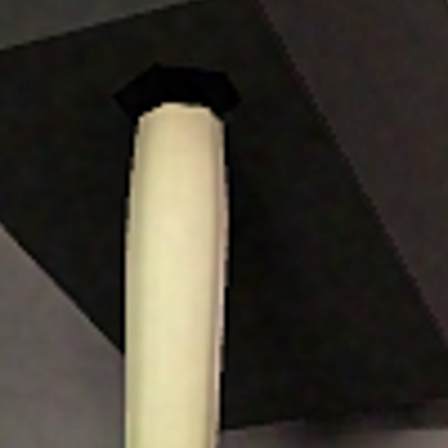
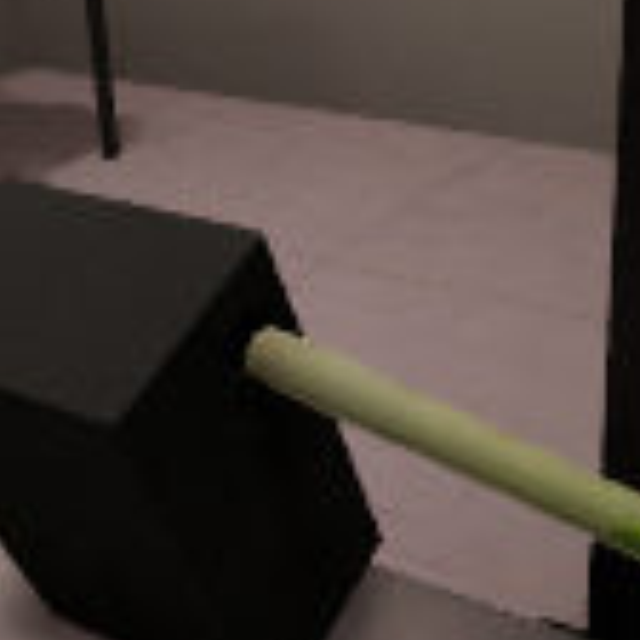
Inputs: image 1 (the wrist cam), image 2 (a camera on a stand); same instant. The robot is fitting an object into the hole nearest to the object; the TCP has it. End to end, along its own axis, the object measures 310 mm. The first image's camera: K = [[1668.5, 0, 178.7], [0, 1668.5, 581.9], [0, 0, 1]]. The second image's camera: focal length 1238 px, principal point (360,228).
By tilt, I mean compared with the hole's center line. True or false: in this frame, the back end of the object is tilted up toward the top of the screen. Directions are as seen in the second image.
False
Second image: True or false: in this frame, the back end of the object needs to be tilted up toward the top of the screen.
True
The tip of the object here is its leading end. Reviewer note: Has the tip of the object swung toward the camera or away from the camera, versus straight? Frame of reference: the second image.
The tip has swung 6° toward the camera.
